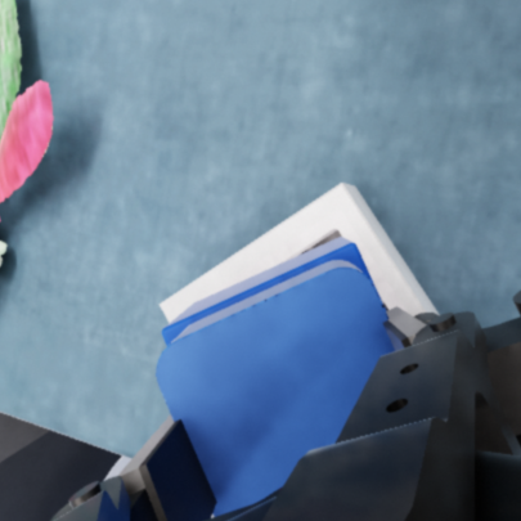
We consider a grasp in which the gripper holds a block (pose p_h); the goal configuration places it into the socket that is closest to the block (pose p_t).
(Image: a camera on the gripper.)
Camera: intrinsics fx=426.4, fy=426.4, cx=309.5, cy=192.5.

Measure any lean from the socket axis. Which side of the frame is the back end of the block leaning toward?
Right

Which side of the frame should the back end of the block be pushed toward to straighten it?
Left

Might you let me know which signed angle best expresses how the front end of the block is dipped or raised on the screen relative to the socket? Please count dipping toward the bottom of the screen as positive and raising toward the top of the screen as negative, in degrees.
+2°

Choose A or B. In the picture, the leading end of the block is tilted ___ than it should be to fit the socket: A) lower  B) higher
A

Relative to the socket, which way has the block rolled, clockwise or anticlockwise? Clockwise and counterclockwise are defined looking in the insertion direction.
clockwise

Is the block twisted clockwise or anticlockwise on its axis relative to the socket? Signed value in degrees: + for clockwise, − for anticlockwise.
9

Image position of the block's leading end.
x=301, y=346

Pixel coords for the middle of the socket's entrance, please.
x=313, y=336

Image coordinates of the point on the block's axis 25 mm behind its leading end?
x=301, y=369

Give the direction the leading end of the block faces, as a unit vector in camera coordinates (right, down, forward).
[-0.02, 0.06, 1.00]

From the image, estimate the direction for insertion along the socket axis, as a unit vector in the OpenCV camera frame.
[0.23, 0.02, 0.97]

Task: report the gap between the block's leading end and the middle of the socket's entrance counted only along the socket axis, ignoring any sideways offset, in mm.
14.5

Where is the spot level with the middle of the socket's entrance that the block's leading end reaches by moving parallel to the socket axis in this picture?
x=309, y=334
